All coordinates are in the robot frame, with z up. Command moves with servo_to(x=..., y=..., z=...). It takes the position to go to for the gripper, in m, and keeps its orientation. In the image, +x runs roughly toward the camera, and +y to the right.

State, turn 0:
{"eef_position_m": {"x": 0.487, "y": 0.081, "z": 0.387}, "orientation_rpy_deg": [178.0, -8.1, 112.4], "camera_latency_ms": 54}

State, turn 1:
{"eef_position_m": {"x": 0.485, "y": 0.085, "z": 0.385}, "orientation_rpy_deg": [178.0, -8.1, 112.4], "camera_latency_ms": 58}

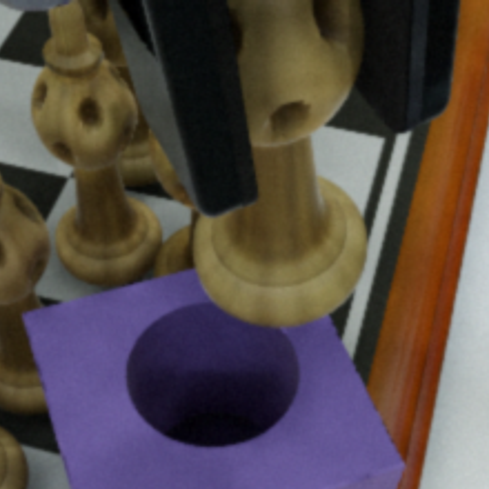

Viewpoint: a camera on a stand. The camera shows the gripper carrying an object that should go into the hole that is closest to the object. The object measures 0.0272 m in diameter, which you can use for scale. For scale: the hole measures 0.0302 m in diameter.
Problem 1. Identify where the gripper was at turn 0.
{"x": 0.487, "y": 0.081, "z": 0.387}
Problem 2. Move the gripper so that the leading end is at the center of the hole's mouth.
servo_to(x=0.493, y=0.074, z=0.366)
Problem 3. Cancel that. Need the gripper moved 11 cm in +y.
servo_to(x=0.485, y=0.195, z=0.385)
